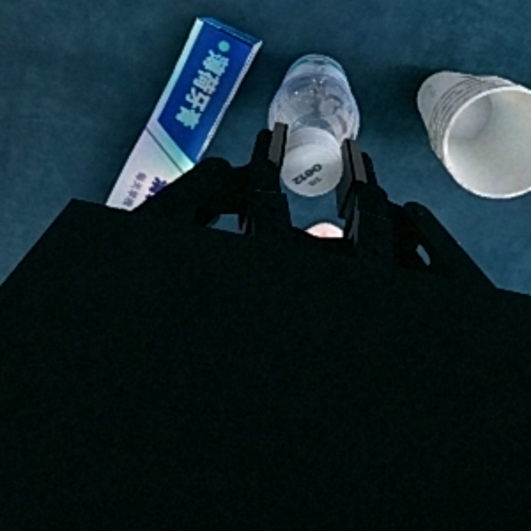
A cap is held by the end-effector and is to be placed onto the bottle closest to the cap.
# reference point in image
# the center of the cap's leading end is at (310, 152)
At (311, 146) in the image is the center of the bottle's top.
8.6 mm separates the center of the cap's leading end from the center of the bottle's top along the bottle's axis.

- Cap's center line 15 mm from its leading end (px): (310, 170)
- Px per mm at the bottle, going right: 1.9
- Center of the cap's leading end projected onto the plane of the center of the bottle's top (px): (311, 146)

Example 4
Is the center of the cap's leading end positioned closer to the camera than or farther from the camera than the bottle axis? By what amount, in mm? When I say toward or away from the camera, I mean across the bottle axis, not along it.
Farther, 0.2 mm

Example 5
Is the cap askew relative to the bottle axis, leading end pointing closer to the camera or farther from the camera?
Closer

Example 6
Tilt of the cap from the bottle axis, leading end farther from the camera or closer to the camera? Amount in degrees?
Closer, 11°
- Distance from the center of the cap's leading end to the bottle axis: 0.4 mm
